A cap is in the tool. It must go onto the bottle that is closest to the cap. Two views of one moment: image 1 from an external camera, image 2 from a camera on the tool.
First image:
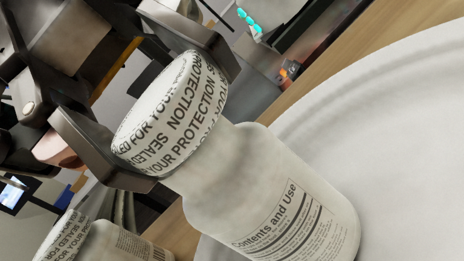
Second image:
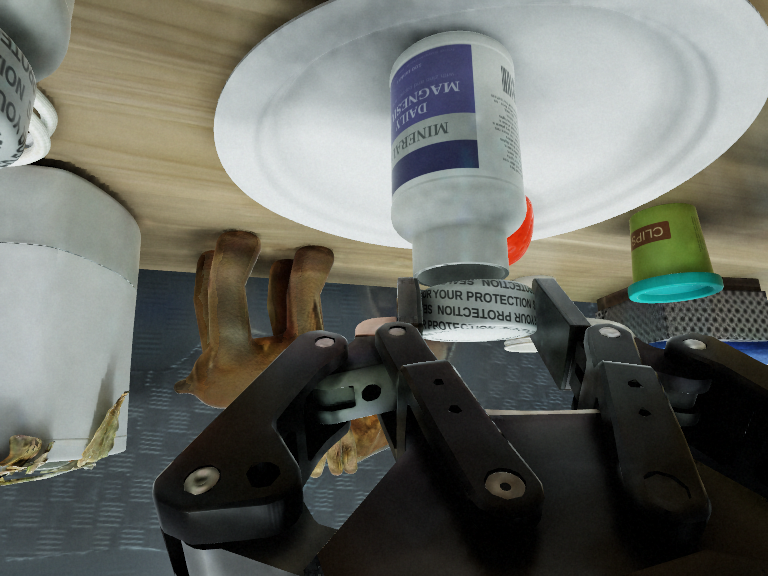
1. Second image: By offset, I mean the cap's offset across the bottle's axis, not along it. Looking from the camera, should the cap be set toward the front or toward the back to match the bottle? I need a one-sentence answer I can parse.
It should be set toward the front.

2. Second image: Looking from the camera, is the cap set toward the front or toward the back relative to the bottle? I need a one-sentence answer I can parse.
It is set toward the back.

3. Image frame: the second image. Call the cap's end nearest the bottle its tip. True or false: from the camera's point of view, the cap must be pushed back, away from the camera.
False

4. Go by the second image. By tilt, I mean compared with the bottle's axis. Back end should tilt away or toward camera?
toward

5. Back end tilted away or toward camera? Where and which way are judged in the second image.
away

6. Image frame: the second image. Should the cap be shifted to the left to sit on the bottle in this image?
Yes

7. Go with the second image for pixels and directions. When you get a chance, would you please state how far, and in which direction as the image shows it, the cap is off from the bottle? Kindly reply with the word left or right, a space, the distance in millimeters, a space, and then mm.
right 4.3 mm
